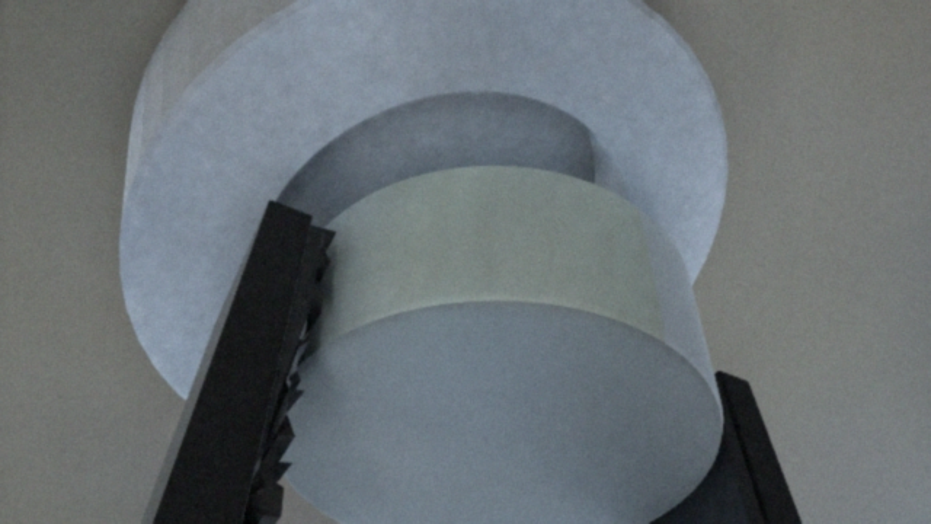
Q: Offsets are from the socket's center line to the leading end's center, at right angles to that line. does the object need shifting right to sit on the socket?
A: no
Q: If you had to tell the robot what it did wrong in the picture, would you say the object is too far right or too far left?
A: I'd say it's too far right.
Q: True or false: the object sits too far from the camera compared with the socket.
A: True
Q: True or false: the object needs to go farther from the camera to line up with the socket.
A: False
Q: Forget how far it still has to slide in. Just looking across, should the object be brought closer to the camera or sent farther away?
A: closer
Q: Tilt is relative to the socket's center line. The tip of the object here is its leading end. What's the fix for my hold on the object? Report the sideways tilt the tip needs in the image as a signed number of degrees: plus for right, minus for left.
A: -17°
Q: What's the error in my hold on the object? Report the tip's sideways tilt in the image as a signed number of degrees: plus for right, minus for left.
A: 17°
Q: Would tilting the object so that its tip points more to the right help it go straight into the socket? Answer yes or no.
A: no
